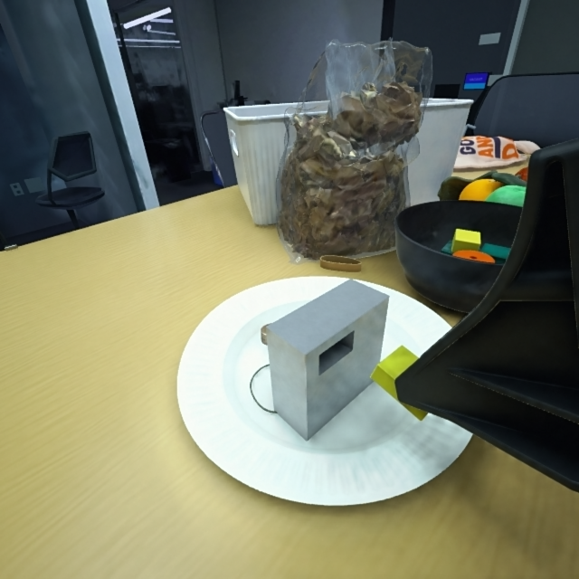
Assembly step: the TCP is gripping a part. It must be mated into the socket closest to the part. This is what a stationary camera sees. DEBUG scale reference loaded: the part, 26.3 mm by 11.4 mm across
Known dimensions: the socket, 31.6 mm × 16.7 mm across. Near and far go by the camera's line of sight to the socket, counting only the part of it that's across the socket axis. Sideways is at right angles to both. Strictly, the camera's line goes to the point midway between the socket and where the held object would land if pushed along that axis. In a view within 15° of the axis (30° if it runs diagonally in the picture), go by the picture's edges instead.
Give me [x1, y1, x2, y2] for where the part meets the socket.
[280, 270, 420, 410]
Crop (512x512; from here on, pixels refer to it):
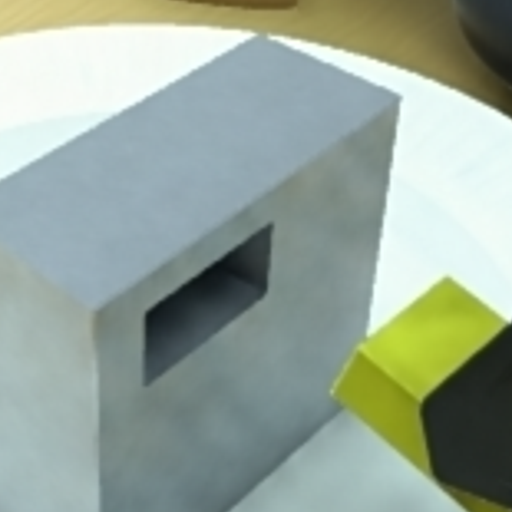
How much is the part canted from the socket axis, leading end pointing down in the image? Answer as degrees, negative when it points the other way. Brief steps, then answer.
Leading end at (389,331)
10 mm back along its center line: (444,376)
If it were straight, that would be at (448,365)
The difference has a component of 10.6 px down in the image
At about 6.81 px/mm, that's 10.6 / 6.81 = 1.6 mm
Its rear end leans asin(1.6 / 10) = 9° that way, so its leading end points up in the image
=> -9
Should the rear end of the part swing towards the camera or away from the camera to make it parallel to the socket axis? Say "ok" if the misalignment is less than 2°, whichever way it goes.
towards
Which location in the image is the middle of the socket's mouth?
(209,302)
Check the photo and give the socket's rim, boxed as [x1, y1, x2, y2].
[143, 220, 273, 389]
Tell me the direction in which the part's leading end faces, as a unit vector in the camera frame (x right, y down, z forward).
[-0.67, -0.56, 0.49]
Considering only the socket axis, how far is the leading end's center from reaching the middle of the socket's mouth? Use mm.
27.4 mm
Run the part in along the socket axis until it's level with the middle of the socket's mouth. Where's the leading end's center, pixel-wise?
(247,247)
